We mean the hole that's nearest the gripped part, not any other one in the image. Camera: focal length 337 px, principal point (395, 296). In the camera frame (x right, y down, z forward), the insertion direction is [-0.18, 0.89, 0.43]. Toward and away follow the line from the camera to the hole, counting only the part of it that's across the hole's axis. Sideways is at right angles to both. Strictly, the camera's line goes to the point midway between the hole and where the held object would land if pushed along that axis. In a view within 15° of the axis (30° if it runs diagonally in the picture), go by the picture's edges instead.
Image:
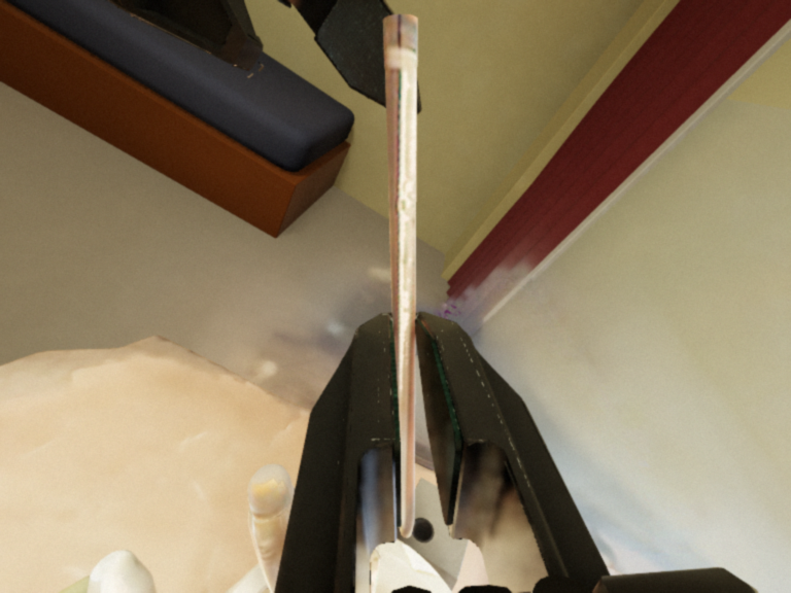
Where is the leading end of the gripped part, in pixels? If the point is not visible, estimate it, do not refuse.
(406, 531)
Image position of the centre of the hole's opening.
(422, 529)
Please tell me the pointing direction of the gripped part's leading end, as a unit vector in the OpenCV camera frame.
[0.02, 0.91, 0.42]
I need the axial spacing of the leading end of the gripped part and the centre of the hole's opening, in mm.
2.4
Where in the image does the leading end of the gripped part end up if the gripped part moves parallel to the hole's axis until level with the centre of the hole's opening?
(405, 535)
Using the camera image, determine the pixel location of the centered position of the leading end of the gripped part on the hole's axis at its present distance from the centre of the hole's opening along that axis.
(423, 526)
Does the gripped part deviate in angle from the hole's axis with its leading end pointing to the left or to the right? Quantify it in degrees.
11 degrees right
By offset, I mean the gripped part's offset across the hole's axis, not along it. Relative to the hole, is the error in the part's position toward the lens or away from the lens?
Toward the lens
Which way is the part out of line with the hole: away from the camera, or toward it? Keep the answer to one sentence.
It is out of line toward the camera.
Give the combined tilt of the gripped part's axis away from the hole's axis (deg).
11
